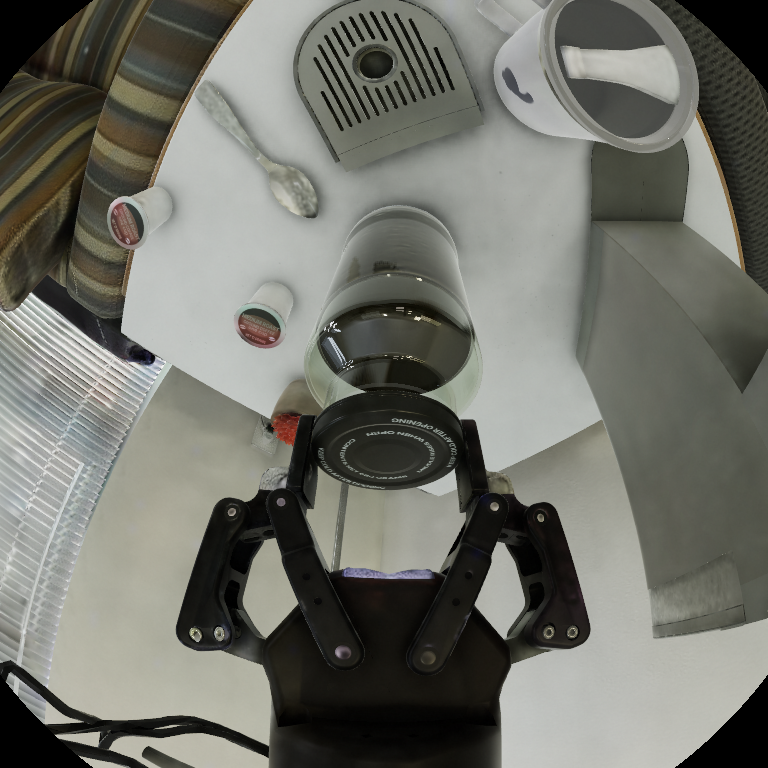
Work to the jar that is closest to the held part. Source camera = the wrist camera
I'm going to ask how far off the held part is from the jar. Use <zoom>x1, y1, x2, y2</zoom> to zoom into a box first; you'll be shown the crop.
<zoom>220, 300, 490, 570</zoom>
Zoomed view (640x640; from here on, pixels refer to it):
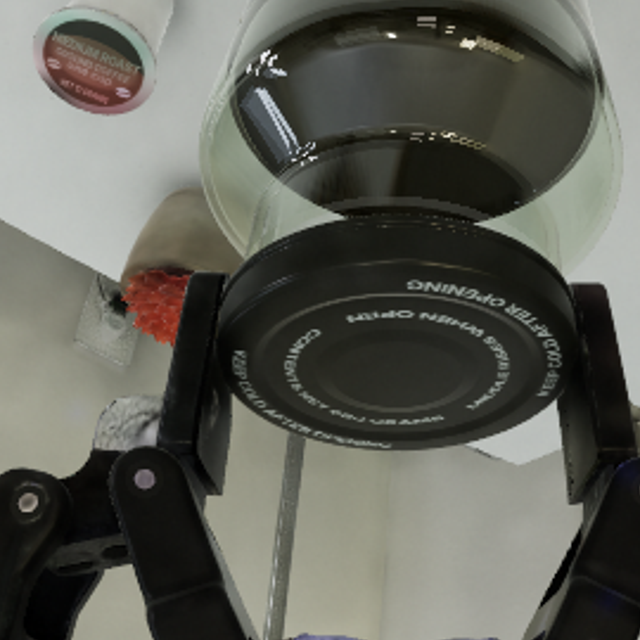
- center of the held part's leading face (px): (397, 332)
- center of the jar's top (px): (400, 308)
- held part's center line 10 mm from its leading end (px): (397, 378)
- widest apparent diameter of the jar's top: 326 px
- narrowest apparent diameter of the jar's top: 193 px
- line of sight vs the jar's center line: 55°
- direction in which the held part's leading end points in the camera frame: [0.01, -0.73, 0.68]
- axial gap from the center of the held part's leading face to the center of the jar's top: 2.2 mm
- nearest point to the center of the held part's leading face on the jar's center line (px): (400, 317)
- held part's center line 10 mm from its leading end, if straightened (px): (393, 378)
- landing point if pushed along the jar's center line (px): (397, 323)

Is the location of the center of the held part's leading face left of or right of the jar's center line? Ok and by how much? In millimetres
0.4 mm left

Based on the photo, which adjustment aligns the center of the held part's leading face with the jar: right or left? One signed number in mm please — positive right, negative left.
0.4

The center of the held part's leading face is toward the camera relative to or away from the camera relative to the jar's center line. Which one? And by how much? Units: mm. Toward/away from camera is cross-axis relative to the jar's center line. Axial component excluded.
4.9 mm away

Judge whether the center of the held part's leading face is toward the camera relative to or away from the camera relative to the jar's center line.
away

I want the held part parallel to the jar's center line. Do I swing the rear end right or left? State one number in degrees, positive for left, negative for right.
3

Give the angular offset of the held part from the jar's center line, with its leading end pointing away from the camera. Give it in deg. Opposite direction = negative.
0
